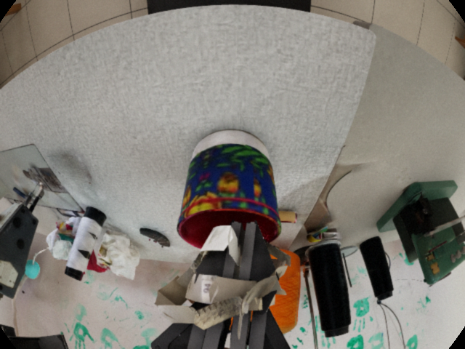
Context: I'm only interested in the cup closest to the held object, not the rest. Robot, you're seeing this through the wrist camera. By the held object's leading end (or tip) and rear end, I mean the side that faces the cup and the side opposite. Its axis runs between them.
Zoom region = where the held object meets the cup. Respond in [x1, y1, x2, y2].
[140, 110, 340, 310]
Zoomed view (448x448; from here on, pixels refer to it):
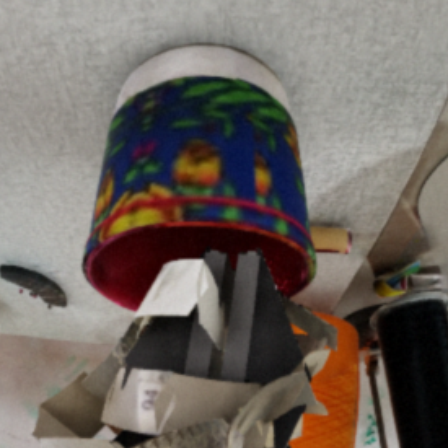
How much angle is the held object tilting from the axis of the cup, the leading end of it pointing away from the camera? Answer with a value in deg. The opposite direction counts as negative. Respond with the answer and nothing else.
-5
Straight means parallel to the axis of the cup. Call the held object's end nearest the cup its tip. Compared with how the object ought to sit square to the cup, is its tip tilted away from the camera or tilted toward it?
Toward it
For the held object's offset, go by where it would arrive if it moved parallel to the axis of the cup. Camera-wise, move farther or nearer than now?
Farther
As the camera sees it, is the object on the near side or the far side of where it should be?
the near side
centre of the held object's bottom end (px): [224, 308]
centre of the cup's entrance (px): [199, 280]
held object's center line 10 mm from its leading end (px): [224, 339]
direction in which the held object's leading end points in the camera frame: [0.00, -0.77, 0.63]
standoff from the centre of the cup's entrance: 16.0 mm
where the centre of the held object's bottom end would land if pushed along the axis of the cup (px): [223, 262]
